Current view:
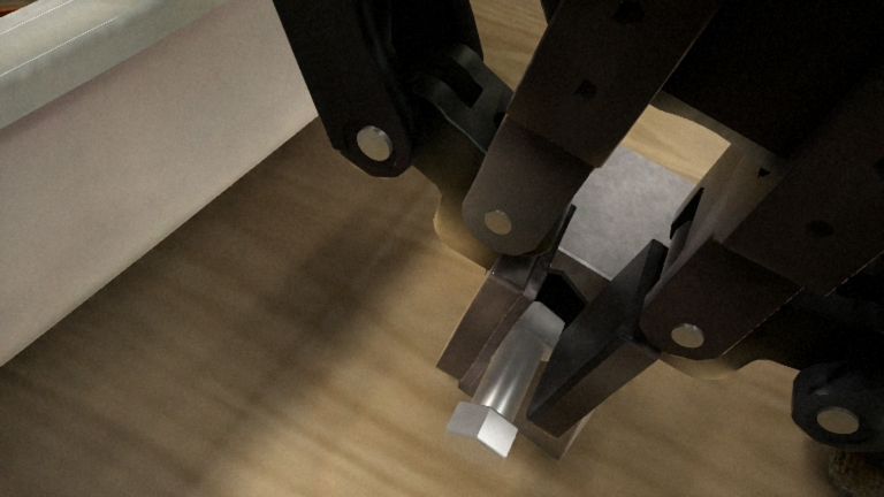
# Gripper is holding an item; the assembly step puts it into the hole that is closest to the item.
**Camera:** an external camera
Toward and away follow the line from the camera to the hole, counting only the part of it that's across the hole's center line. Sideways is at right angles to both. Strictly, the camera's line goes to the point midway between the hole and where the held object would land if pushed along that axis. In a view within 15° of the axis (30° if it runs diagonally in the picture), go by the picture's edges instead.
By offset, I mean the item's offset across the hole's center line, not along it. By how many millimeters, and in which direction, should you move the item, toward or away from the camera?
2.6 mm toward the camera
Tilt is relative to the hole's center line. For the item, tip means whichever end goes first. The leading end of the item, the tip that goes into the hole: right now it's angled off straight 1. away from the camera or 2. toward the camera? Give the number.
2
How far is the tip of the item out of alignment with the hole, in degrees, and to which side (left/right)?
13 degrees, left
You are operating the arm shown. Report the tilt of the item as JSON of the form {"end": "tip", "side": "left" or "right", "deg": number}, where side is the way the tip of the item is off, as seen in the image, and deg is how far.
{"end": "tip", "side": "left", "deg": 13}
